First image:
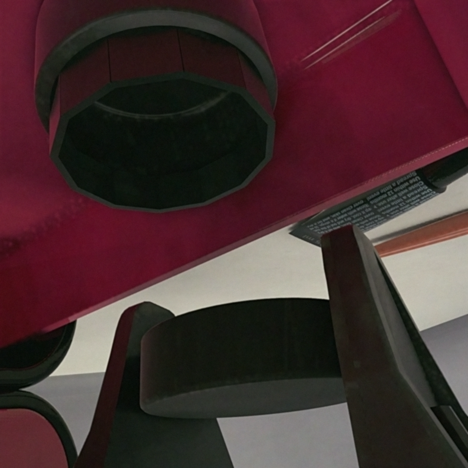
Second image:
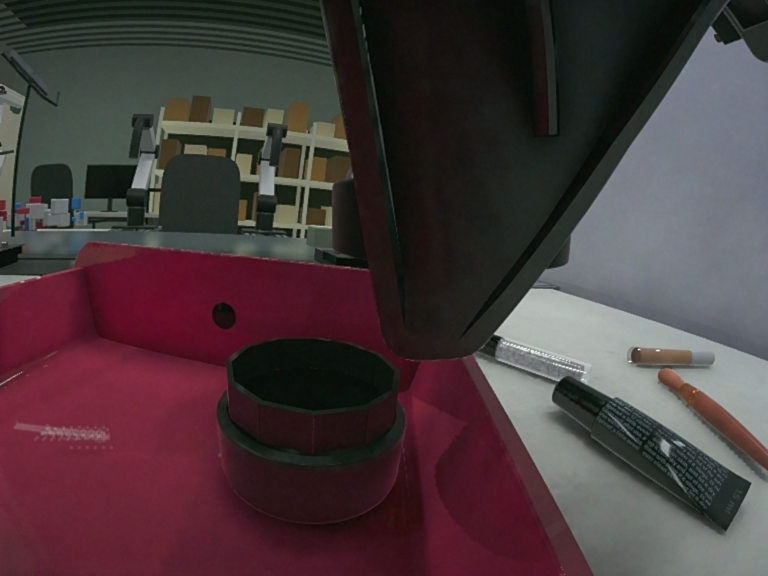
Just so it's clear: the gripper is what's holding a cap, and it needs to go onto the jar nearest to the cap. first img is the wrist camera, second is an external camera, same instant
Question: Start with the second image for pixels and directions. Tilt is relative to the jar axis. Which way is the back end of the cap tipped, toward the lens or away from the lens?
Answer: Toward the lens

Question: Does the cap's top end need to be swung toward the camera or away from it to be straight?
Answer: The top end needs to be swung away from the camera.

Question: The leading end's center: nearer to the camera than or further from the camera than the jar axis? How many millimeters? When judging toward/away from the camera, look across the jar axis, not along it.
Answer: nearer, 4.0 mm

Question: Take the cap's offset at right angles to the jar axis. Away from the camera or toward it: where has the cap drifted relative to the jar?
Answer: Toward it

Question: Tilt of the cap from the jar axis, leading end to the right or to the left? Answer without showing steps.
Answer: right

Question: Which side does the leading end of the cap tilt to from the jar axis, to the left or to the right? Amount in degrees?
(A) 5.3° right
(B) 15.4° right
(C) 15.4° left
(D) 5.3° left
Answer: A
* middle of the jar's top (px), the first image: (168, 157)
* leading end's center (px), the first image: (256, 336)
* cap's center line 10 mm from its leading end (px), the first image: (262, 385)
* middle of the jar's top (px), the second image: (313, 367)
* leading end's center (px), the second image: (450, 250)
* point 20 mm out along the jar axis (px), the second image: (318, 283)
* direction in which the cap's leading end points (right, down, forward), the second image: [-0.02, 0.97, 0.24]
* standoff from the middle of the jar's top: 30.7 mm
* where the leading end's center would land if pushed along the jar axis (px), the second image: (428, 387)
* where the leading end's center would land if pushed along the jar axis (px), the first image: (231, 209)
